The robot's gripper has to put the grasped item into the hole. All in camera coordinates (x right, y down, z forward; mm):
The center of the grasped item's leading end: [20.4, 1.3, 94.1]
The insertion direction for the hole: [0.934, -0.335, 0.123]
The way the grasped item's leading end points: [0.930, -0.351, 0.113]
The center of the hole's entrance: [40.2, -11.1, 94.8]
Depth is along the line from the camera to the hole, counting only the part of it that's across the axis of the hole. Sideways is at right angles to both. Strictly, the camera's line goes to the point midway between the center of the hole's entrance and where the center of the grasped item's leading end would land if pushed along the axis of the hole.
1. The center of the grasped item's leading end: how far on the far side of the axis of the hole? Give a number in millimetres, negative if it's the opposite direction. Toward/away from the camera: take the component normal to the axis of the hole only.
2.5
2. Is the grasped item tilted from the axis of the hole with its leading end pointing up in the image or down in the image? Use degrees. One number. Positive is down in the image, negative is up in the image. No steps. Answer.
-1
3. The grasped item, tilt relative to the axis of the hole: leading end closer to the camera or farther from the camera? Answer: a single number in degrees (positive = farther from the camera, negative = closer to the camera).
-1
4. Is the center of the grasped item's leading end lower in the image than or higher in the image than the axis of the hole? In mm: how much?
4.8 mm lower
